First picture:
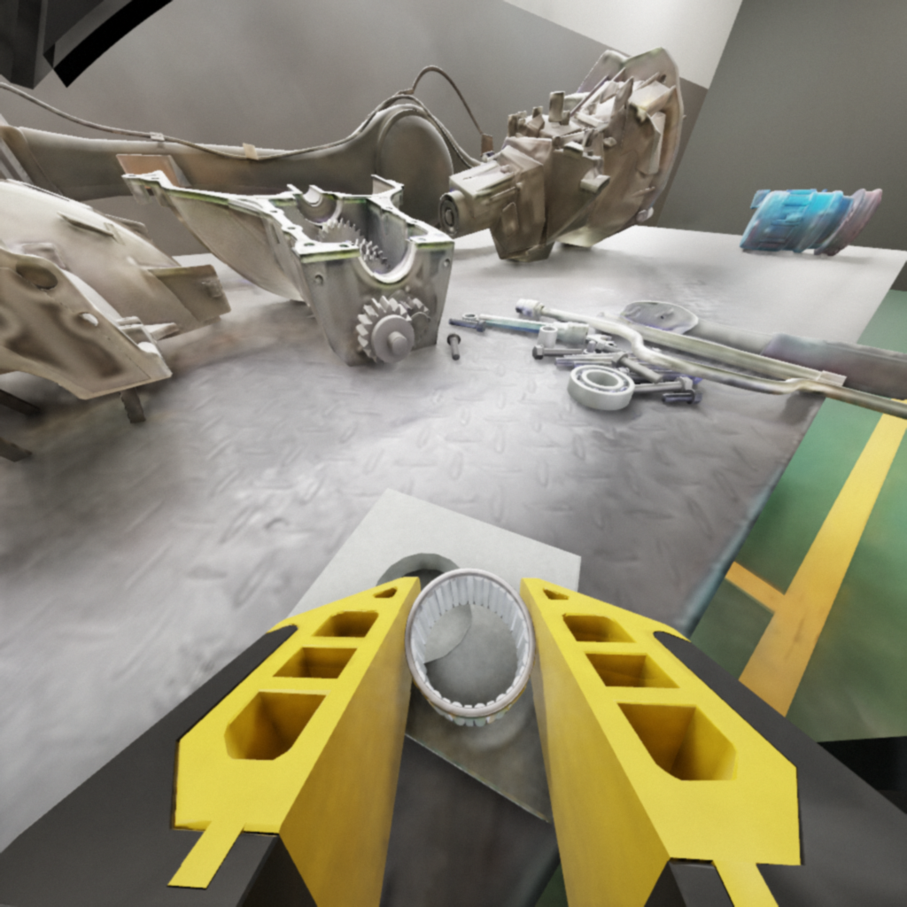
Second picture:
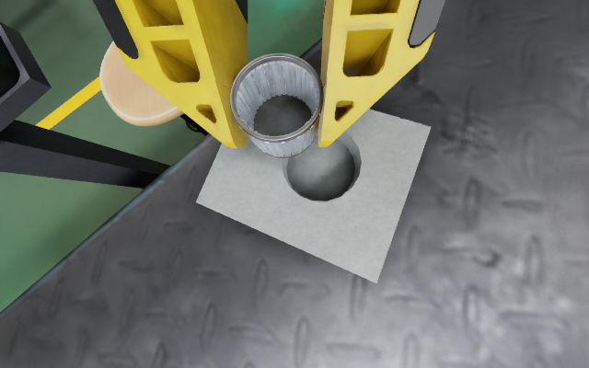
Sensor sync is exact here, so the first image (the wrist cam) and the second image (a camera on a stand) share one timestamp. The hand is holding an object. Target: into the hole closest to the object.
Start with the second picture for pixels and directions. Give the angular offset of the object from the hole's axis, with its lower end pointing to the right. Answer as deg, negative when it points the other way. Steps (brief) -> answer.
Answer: Lower end at (283, 125)
20 mm back along its center line: (277, 99)
If it were straight, that would be at (273, 99)
The difference has a component of 3.8 px to the right
At about 2.84 px/mm, that's 3.8 / 2.84 = 1.3 mm
Its top leans asin(1.3 / 20) = 4° that way, so its lower end points to the left
=> -4

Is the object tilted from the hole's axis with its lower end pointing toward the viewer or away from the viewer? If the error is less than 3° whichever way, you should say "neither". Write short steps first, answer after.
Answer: Lower end at (283, 125)
20 mm back along its center line: (277, 99)
If it were straight, that would be at (273, 99)
The difference has a component of 0.9 px toward the viewer
At about 2.59 px/mm, that's 0.9 / 2.59 = 0.3 mm
Its top leans asin(0.3 / 20) = 1° that way, so its lower end points away from the viewer
=> neither

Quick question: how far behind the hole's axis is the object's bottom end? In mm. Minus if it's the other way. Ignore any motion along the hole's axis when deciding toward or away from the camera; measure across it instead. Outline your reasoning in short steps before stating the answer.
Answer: The second picture: lower end at (283, 125), hole at (320, 161)
The first picture: lower end at (470, 654), hole at (422, 600)
Let g be the gap along the axis, d the offset away from the second picture's camera, and s the offset to the right in the second picture
s ≈ -12.3 mm
In the second picture it looks 16.3 mm out along the axis: 0.25 g + 0.93 d + 0.28 s = 16.3
In the first picture it looks -17.4 mm out along the axis: 0.36 g - 0.93 d + 0.03 s = -17.4
Solving: g = 4.4 mm, d = 20.0 mm
=> +20.0
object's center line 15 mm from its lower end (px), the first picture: (469, 639)
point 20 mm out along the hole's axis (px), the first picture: (417, 575)
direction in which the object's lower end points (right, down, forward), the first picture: [0.06, 0.74, 0.67]
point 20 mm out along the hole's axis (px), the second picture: (321, 147)
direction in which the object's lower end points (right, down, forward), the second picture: [0.06, 0.13, 0.99]
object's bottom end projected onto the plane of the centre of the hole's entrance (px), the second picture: (285, 129)
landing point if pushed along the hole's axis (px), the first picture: (469, 658)

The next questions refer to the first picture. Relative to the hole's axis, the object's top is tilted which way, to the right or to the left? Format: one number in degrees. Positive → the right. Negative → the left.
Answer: -4

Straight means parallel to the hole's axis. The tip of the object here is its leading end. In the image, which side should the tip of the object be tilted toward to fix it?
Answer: Left
